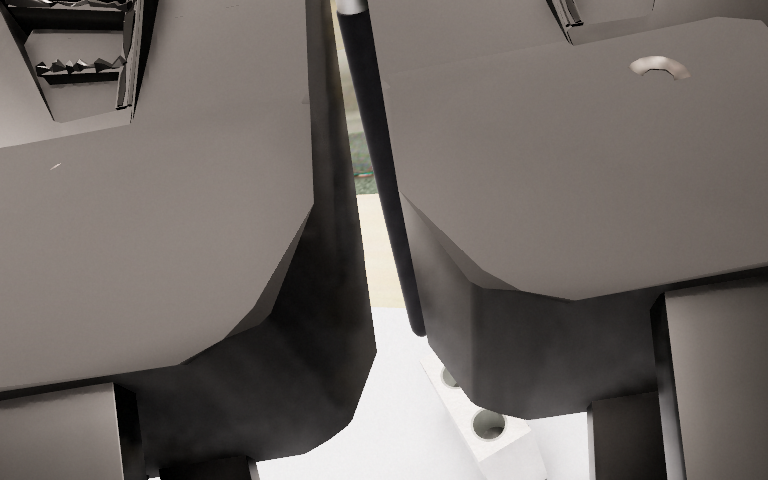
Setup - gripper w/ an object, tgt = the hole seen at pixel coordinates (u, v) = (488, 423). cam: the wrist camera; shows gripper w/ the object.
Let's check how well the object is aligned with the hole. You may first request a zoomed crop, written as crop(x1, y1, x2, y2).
crop(360, 230, 590, 460)
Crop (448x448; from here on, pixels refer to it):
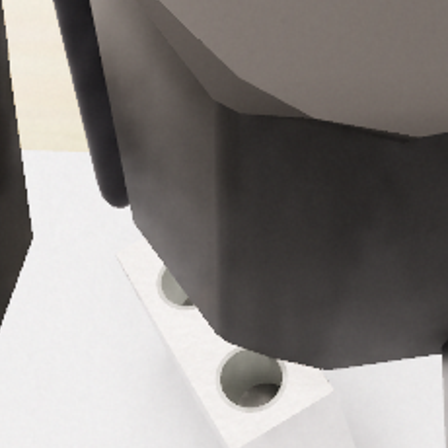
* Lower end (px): (121, 200)
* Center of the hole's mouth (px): (251, 377)
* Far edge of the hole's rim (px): (238, 351)
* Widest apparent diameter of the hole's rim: 63 px
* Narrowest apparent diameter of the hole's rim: 59 px
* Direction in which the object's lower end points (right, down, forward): [0.16, 0.69, 0.70]
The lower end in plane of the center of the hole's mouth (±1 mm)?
No
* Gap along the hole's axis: 37.7 mm
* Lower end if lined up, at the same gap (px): (197, 256)
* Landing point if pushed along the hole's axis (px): (182, 322)
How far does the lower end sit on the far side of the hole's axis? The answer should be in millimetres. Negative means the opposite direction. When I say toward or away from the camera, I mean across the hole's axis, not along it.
14.8
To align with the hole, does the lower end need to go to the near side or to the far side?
Near side
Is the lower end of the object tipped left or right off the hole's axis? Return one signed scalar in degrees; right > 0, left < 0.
-9
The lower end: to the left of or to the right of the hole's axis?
Left
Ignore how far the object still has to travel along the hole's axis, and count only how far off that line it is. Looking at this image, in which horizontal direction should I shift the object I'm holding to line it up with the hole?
To the right.
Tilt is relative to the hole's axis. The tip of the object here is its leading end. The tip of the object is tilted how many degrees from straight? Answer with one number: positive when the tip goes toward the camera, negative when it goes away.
-3°
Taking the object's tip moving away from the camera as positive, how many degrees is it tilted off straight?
3°
